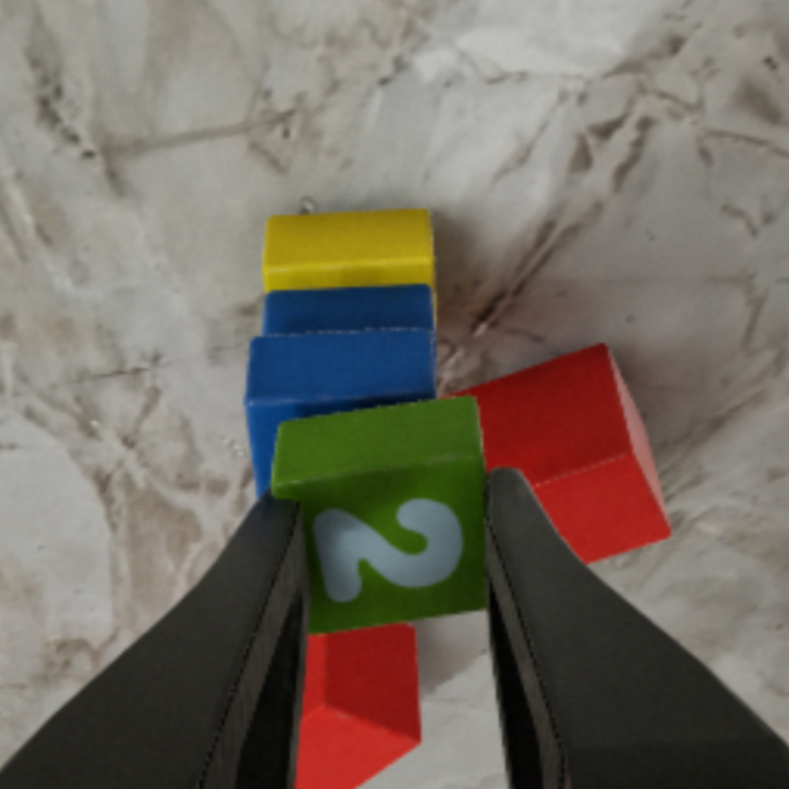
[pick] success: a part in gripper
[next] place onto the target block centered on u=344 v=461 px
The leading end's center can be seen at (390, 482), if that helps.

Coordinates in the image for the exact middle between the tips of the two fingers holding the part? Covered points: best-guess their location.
(389, 505)
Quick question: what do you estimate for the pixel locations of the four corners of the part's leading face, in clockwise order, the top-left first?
(276, 417), (475, 389), (496, 542), (310, 569)
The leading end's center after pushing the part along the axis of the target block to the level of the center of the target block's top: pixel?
(389, 456)
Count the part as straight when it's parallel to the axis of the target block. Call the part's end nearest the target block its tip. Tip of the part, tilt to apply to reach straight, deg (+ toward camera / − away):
11°
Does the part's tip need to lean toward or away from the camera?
It needs to lean toward the camera.
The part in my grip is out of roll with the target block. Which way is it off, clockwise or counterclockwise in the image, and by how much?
Counterclockwise, by 6°.
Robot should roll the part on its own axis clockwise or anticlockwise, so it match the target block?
clockwise
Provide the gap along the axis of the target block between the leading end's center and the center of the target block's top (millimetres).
5 mm
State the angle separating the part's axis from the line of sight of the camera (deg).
40°
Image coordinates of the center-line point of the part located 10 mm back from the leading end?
(390, 529)
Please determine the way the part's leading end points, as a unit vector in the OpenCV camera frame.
[-0.09, -0.40, 0.91]
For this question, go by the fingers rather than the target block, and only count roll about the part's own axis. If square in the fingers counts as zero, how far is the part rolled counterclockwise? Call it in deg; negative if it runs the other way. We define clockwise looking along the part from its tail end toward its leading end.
6
